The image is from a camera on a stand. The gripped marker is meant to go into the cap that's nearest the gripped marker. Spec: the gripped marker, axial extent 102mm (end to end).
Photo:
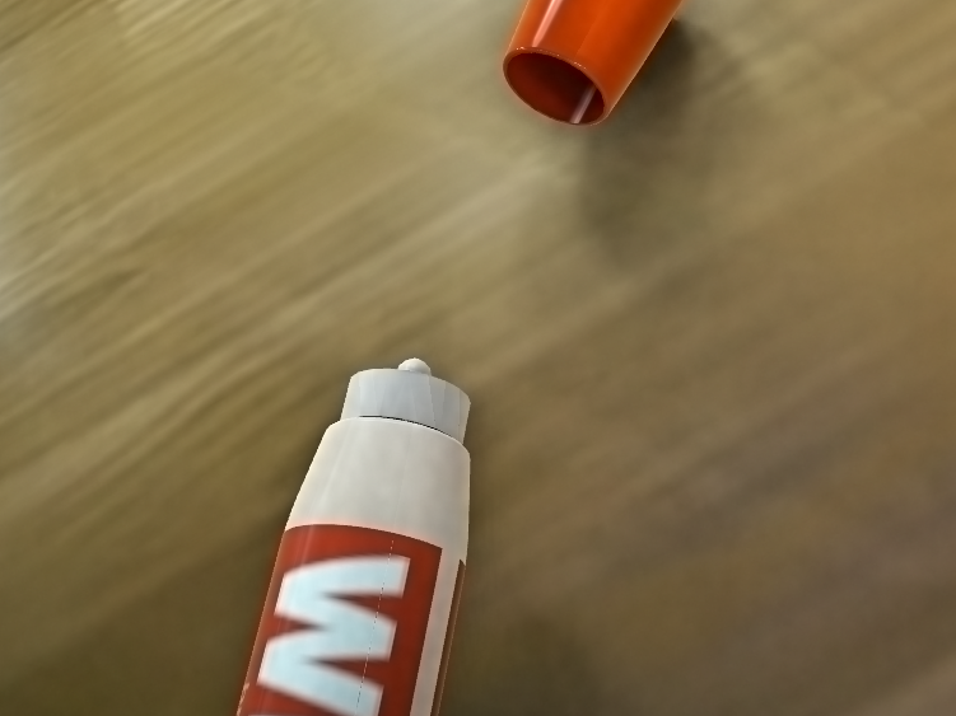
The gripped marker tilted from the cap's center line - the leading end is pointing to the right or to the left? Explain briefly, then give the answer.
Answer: Leading end at (417, 360)
30 mm back along its center line: (351, 654)
If it were straight, that would be at (271, 629)
The difference has a component of 82.8 px to the right
At about 10.62 px/mm, that's 82.8 / 10.62 = 7.8 mm
Its back end leans asin(7.8 / 30) = 15° that way, so its leading end points to the left
Answer: left
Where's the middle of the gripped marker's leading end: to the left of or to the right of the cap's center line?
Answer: right
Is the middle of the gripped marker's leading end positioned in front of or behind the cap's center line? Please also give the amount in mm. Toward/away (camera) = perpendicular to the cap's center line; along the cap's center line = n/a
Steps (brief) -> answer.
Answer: Leading end at (417, 360), cap at (555, 88)
Gap along the axis ≈ 40.3 mm
Pushed straight in, it lands at (571, 76)
Its miss has a component of 18.9 px toward the viewer
Scale that way ≈ 4.35 px/mm
Offset = 18.9 / 4.35 = 4.3 mm
Answer: 4.3 mm in front
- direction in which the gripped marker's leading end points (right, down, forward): [0.13, -0.84, 0.52]
